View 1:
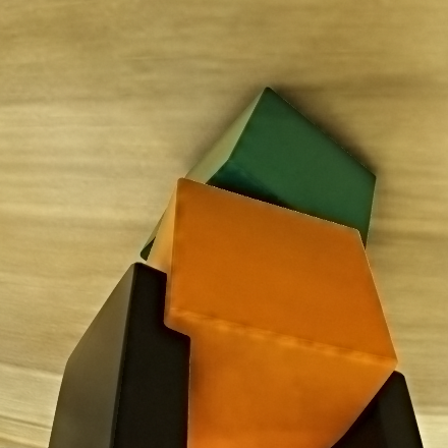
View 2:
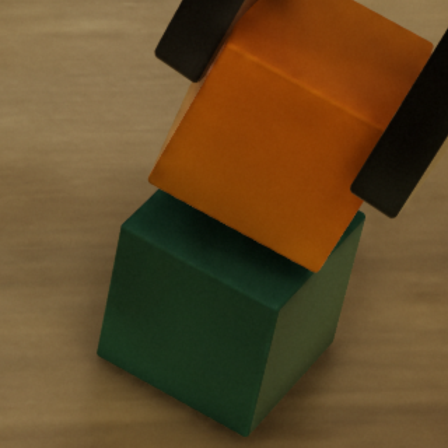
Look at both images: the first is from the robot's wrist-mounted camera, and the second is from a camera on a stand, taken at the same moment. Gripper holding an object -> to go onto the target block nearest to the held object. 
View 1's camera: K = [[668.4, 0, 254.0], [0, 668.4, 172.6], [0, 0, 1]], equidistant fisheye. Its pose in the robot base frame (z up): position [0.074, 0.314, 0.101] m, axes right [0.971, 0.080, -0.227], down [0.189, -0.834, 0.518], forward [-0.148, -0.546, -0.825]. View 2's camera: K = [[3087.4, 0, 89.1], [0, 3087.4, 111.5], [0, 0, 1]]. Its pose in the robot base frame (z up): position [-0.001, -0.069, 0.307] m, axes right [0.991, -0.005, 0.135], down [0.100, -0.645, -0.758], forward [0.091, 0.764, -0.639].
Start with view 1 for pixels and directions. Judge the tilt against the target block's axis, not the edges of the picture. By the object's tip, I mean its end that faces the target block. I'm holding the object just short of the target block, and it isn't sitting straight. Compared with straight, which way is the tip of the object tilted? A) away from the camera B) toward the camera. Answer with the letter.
A
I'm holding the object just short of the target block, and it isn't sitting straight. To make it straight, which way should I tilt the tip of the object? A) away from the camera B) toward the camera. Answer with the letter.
B
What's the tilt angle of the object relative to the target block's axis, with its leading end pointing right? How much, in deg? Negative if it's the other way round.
-15
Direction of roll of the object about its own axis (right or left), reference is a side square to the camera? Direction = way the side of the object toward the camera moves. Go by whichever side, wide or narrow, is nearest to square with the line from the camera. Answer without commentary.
Right
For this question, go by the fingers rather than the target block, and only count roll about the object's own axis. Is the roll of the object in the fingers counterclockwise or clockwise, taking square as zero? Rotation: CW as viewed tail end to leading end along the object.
Counterclockwise
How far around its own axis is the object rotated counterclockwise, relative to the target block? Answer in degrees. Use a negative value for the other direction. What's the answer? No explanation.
16
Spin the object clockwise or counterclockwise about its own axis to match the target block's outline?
Clockwise
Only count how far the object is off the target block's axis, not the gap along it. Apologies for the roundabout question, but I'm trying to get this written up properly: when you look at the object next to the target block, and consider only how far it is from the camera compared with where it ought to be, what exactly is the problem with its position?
It's too close to the camera
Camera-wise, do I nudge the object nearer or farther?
farther
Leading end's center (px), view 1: [238, 274]
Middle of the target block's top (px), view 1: [245, 263]
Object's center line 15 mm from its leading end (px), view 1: [242, 350]
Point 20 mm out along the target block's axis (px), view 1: [209, 359]
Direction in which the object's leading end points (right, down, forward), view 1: [-0.06, -0.52, 0.85]
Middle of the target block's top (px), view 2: [245, 218]
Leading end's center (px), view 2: [250, 179]
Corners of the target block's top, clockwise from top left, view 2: [118, 224], [213, 132], [369, 212], [278, 310]
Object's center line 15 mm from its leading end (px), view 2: [299, 100]
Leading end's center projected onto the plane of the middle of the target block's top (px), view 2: [244, 207]
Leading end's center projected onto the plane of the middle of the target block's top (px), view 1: [246, 251]
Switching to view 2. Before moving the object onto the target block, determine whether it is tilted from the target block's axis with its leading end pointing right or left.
Left
